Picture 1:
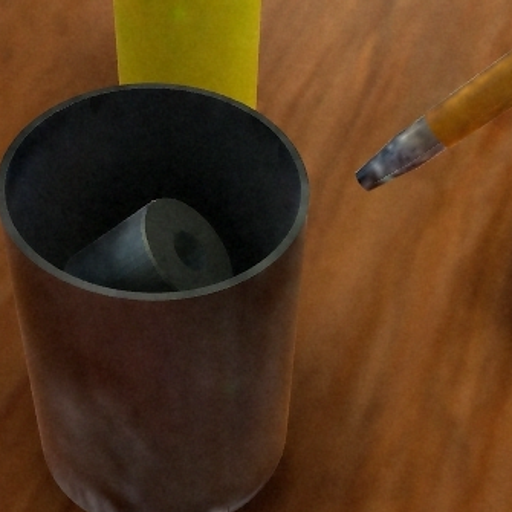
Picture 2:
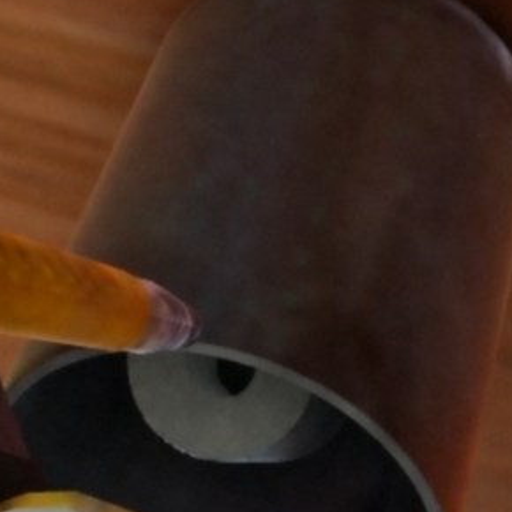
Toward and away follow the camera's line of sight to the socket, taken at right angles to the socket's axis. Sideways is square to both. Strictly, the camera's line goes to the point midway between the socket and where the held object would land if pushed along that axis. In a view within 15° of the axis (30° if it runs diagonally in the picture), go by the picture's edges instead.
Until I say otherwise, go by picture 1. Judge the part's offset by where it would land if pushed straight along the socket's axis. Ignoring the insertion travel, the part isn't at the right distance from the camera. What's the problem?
It's too close to the camera.

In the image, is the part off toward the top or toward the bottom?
Bottom

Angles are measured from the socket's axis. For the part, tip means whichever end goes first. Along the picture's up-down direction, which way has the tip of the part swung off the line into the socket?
Downward

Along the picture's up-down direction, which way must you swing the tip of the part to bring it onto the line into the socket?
Upward

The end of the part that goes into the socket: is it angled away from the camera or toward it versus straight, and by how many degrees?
Toward the camera, 5°
